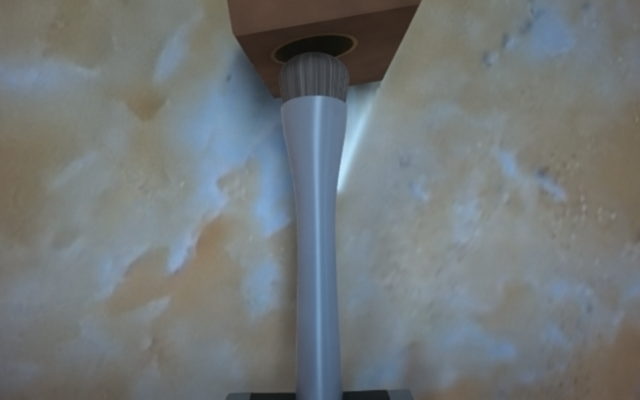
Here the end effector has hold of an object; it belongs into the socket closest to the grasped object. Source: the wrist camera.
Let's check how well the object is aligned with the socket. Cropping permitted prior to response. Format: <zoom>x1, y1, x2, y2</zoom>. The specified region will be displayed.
<zoom>130, 20, 470, 360</zoom>
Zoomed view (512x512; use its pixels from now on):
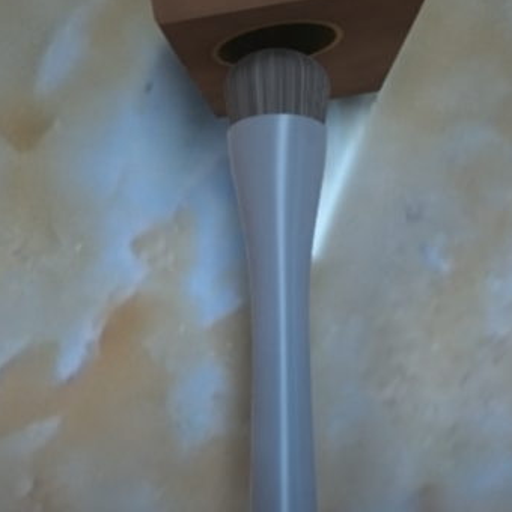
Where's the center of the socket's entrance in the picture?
(277, 45)
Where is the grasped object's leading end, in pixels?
(276, 56)
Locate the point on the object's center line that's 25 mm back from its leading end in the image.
(279, 205)
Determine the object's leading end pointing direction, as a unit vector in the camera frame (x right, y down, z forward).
[-0.02, -0.99, 0.16]
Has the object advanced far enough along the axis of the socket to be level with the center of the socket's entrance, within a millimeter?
yes
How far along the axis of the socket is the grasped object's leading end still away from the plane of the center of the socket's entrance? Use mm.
0.7 mm
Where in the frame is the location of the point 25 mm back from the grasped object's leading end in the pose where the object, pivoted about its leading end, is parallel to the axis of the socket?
(300, 209)
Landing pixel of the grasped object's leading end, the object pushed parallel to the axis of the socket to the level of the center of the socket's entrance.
(275, 51)
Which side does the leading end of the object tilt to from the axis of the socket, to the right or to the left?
right
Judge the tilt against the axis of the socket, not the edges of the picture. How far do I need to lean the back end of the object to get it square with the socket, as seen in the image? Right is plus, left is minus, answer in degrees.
7°
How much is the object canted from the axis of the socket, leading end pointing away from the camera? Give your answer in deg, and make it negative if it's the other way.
+11
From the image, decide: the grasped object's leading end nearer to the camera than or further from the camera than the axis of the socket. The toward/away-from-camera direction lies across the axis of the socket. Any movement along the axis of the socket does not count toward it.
further
